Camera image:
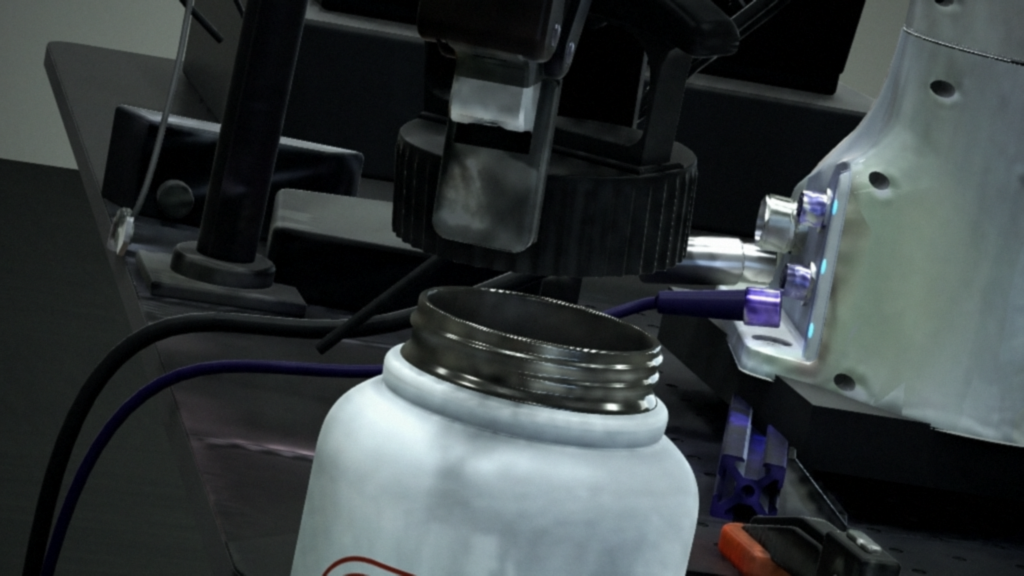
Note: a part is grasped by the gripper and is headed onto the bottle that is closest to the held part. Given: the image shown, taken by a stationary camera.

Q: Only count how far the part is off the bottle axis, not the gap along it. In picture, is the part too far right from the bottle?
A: No
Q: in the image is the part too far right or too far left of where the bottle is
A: too far left
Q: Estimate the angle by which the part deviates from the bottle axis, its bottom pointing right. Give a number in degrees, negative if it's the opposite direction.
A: 6
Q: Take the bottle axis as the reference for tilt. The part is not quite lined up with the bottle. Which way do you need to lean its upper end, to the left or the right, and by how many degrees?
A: To the right, 6°
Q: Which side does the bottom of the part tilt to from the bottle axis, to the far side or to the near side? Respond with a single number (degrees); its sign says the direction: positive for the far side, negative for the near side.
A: 4
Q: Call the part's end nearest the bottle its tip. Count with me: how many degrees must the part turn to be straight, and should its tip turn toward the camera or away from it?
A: 4 degrees, toward the camera.
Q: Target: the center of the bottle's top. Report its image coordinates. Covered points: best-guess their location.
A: [541, 318]
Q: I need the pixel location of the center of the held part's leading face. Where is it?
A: [539, 241]
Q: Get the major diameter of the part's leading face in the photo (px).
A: 295 px
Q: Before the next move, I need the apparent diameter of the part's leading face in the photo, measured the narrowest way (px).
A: 67 px
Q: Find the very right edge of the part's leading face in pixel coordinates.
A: [686, 256]
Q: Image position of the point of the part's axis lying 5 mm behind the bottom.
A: [541, 220]
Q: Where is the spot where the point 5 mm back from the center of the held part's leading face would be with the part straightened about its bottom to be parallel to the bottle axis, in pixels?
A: [543, 220]
